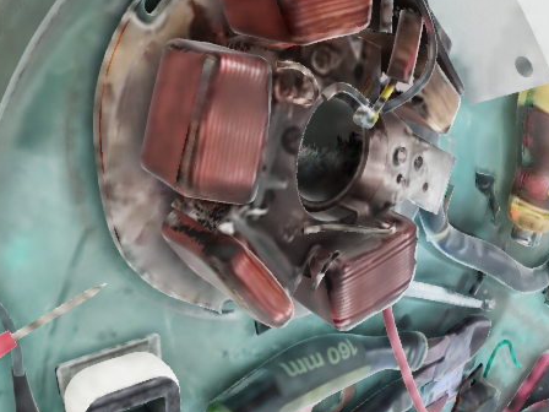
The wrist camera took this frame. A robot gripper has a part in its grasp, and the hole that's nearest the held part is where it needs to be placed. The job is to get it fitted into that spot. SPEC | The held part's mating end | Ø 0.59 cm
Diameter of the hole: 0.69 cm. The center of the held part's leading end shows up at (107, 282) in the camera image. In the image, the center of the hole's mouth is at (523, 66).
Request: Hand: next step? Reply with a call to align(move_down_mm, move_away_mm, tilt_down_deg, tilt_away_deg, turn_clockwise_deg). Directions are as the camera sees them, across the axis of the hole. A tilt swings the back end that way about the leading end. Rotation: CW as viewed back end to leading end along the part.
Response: align(6.8, -3.0, 0, -1, 0)
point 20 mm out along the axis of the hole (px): (489, 88)
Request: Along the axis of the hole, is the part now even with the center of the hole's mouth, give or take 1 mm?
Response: no
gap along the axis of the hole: 145.7 mm
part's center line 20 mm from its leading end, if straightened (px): (29, 329)
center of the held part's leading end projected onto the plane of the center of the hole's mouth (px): (506, 50)
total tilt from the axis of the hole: 1 degree
